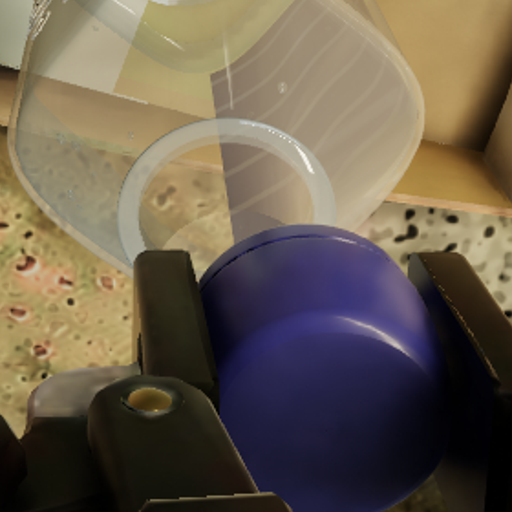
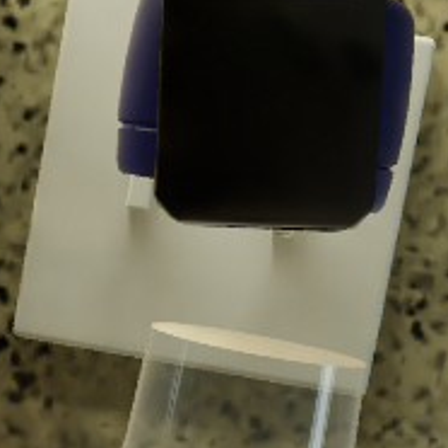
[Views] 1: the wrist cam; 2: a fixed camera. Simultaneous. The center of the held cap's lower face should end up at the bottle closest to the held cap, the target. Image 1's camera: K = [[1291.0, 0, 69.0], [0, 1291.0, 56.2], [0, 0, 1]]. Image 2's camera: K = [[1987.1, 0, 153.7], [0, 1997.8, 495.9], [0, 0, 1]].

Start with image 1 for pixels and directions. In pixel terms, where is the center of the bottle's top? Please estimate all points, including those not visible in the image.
(234,283)

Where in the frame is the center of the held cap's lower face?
(299,322)

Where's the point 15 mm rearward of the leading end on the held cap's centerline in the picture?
(318,392)

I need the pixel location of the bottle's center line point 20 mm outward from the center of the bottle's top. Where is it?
(246,370)

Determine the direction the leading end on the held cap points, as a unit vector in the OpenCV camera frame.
[0.02, -0.35, 0.94]

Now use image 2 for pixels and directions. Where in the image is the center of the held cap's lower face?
(248,193)

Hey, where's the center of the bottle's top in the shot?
(258,343)

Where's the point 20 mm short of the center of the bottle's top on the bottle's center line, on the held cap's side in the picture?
(295,153)

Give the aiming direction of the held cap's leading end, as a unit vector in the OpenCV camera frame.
[-0.16, 0.98, 0.15]

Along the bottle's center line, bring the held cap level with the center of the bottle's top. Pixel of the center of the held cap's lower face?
(223,331)

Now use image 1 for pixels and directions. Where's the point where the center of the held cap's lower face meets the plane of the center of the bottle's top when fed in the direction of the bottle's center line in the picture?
(286,260)

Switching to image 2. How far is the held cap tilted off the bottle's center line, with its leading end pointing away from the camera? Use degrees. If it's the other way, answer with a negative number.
-1

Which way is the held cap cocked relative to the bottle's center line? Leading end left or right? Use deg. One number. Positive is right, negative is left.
1

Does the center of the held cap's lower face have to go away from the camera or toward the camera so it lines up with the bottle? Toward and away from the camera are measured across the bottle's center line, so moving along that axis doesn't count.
Toward

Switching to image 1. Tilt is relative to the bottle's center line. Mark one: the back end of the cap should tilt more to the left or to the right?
left

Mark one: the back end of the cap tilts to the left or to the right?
right
